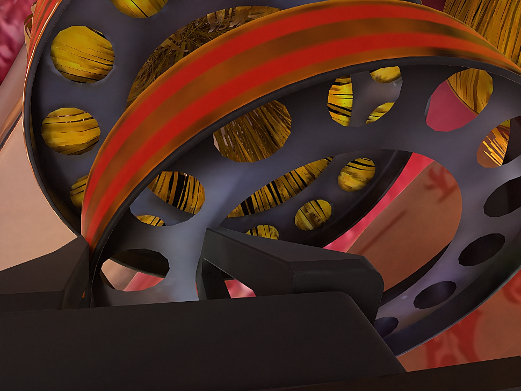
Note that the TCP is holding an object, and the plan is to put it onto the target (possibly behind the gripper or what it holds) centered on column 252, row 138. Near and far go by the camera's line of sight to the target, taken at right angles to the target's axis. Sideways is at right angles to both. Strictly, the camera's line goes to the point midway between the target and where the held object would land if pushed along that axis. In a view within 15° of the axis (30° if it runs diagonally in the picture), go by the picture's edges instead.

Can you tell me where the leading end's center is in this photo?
(313, 214)
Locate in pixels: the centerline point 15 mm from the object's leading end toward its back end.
(326, 243)
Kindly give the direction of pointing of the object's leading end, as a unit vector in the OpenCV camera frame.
[-0.27, -0.70, 0.67]
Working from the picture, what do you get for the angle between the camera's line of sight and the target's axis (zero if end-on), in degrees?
35.4°
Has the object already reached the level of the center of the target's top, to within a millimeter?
no
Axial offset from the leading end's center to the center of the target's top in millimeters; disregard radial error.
33.3 mm
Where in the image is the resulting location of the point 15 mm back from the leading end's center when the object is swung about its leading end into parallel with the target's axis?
(328, 240)
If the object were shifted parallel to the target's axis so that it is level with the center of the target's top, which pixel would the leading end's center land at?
(284, 166)
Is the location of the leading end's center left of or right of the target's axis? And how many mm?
right, 5.8 mm
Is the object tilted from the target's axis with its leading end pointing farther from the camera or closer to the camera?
closer
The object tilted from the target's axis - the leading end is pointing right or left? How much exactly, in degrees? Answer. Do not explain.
right, 4.7°
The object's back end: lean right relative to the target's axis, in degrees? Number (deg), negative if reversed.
-4.7
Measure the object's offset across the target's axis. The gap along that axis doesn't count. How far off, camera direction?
21.3 mm too far from the camera.
